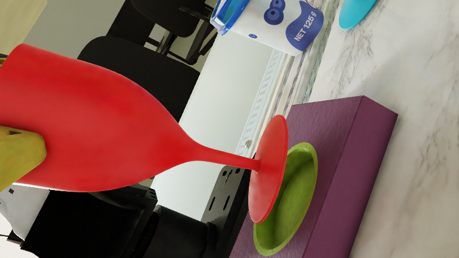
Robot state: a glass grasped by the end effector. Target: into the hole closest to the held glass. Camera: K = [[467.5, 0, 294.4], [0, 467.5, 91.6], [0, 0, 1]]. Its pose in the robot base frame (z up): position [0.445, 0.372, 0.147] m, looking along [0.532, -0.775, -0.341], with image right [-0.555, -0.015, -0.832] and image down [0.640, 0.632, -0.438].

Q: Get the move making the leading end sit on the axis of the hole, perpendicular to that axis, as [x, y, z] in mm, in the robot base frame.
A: [19.7, 0.8, 0.0]

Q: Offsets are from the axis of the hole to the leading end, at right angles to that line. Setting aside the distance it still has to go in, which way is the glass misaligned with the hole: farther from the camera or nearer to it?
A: Nearer

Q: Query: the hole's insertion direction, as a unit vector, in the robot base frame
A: [0.00, 0.00, -1.00]

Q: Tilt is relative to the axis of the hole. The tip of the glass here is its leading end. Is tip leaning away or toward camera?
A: toward

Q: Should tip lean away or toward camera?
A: away

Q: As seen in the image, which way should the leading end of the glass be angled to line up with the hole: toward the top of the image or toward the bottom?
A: bottom

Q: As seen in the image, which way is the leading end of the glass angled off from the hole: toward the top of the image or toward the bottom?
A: top

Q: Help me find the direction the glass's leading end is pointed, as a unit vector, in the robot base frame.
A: [-0.20, -0.08, -0.98]

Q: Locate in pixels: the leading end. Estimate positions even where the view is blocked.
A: (268, 167)

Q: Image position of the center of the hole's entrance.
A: (283, 196)

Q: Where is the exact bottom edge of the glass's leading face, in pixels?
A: (255, 222)

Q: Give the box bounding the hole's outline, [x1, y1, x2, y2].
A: [256, 147, 314, 249]

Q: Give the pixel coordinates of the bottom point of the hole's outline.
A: (261, 247)

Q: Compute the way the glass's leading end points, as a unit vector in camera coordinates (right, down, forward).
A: [0.92, 0.25, 0.29]

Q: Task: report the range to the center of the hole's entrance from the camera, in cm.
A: 35.3 cm

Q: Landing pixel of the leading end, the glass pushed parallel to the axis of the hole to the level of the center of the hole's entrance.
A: (298, 181)
